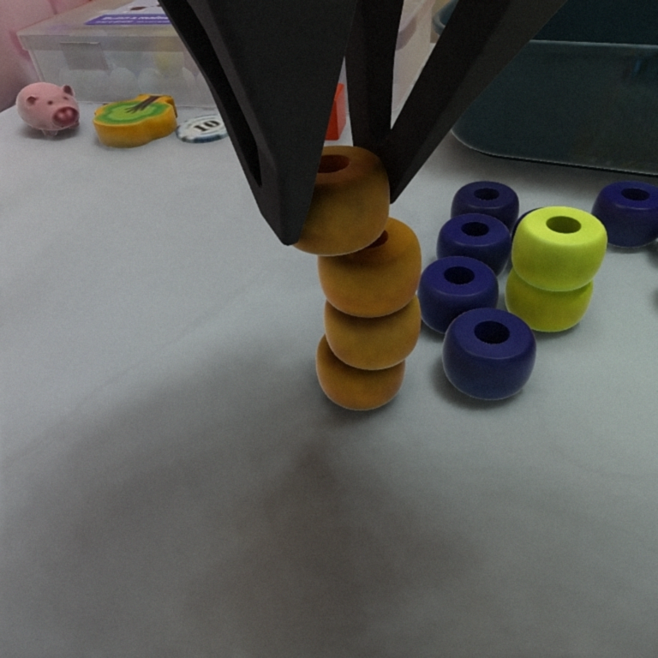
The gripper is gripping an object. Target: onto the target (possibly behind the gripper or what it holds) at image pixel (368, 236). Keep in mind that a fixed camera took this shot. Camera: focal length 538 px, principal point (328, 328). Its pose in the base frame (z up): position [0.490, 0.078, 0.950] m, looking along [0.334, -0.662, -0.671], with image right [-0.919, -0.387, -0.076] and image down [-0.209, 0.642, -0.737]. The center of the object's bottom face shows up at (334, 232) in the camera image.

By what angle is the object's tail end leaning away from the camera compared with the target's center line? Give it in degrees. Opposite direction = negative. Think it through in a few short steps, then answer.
If it were straight, the object would be seen about 58° from end-on
It's seen about 61° from end-on
Its tail end leans 61 - 58 = 3° away from the camera, so its bottom points toward the camera
Answer: 3
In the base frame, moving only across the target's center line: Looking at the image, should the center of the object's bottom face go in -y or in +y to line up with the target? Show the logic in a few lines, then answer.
Move right ≈ 8.7 mm, along [-0.92, -0.39, 0.00]
Move away from the camera ≈ 2.7 mm, along [0.39, -0.92, 0.00]
y: 8.7 × -0.39 + 2.7 × -0.92 = -5.9 mm
Answer: -y
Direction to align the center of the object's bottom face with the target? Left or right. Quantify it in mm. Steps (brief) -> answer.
Bottom at (334, 232), target at (368, 236)
Gap along the axis ≈ 3.7 mm
Pushed straight on, it lands at (335, 244)
Its miss has a component of 32.9 px left
Scale that way ≈ 3.79 px/mm
Offset = 32.9 / 3.79 = 8.7 mm
Answer: right, 8.7 mm
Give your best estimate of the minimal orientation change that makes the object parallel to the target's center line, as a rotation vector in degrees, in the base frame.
[-2, -2, 0]
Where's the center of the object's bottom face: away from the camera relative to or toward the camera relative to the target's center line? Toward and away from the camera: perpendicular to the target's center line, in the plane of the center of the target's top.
toward
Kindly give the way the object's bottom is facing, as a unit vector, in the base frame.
[-0.04, 0.04, -1.00]
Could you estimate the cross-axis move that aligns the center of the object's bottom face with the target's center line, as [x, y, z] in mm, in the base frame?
[-6.9, -5.9, 0.0]
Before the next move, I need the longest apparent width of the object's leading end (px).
100 px
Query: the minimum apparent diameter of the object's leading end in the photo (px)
49 px
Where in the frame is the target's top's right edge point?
(415, 233)
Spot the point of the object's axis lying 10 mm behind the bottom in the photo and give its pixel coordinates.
(331, 196)
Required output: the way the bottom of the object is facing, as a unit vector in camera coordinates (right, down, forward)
[0.10, 0.77, 0.63]
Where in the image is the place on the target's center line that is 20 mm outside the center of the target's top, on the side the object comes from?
(365, 165)
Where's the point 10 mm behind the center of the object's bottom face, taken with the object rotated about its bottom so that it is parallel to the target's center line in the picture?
(331, 197)
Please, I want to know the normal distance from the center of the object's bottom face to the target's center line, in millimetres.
9.1 mm
